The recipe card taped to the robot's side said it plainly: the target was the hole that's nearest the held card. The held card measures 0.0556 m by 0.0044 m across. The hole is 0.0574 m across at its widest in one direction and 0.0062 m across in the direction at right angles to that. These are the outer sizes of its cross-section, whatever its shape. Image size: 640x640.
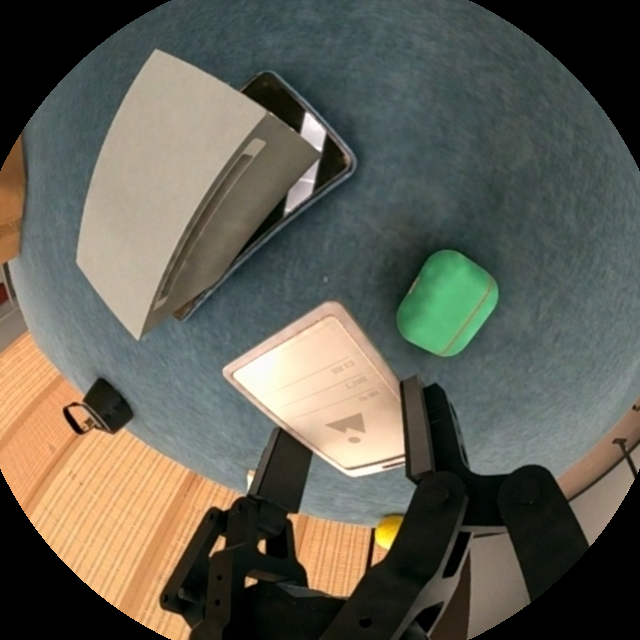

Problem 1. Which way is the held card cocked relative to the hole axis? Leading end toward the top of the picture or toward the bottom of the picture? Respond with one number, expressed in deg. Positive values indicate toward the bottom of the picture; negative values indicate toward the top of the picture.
-5
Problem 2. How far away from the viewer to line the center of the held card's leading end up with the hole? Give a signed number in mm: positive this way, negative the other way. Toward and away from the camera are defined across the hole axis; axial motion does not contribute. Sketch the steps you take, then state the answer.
Leading end at (266, 339), hole at (192, 238)
Gap along the axis ≈ 37.4 mm
Pushed straight in, it lands at (185, 261)
Its miss has a component of 11.2 px away from the viewer
Scale that way ≈ 1.09 px/mm
Offset = 11.2 / 1.09 = 10.3 mm
=> -10.3
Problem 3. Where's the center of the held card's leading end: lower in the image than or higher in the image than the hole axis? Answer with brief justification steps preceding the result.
Leading end at (266, 339), hole at (192, 238)
Gap along the axis ≈ 37.4 mm
Pushed straight in, it lands at (185, 261)
Its miss has a component of 21.5 px toward the bottom of the picture
Scale that way ≈ 3.25 px/mm
Offset = 21.5 / 3.25 = 6.6 mm
=> lower
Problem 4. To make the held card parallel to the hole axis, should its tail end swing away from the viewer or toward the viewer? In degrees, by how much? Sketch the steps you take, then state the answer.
Leading end at (266, 339)
50 mm back along its center line: (351, 424)
If it were straight, that would be at (365, 421)
The difference has a component of 7.5 px away from the viewer
At about 1.42 px/mm, that's 7.5 / 1.42 = 5.3 mm
Its tail end leans asin(5.3 / 50) = 6° that way, so its leading end points toward the viewer
=> 6° toward
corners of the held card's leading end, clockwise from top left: (224, 364), (333, 293), (331, 300), (219, 371)
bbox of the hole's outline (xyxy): [156, 153, 254, 302]
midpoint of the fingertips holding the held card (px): (349, 424)
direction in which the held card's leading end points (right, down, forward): [-0.61, -0.73, -0.31]
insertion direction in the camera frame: [-0.70, -0.67, -0.22]
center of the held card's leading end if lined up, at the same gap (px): (283, 326)
